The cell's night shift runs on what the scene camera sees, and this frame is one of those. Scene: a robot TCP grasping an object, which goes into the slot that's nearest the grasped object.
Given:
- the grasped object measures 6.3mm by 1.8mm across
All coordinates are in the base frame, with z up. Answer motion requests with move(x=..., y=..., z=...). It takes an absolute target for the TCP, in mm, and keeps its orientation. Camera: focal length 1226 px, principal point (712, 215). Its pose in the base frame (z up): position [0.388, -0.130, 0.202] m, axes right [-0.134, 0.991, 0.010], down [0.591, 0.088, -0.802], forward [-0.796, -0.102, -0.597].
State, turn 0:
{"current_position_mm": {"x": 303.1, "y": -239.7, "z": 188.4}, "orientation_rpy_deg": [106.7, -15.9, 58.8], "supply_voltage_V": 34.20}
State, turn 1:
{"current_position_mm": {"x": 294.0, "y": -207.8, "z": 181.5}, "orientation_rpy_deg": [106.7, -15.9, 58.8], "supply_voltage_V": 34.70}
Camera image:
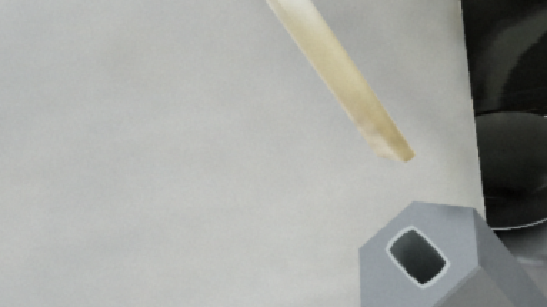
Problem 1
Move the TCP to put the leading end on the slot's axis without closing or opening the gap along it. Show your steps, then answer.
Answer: Now at {"x": 294.0, "y": -207.8, "z": 181.5}
Move by {"x": 5.0, "y": -2.5, "z": -2.6}
x: 294.0 + 5.0 = 299.0
y: -207.8 - 2.5 = -210.3
z: 181.5 - 2.6 = 178.9
Answer: move(x=299.0, y=-210.3, z=178.9)

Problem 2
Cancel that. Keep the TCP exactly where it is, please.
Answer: move(x=294.0, y=-207.8, z=181.5)

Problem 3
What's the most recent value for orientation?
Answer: [106.7, -15.9, 58.8]
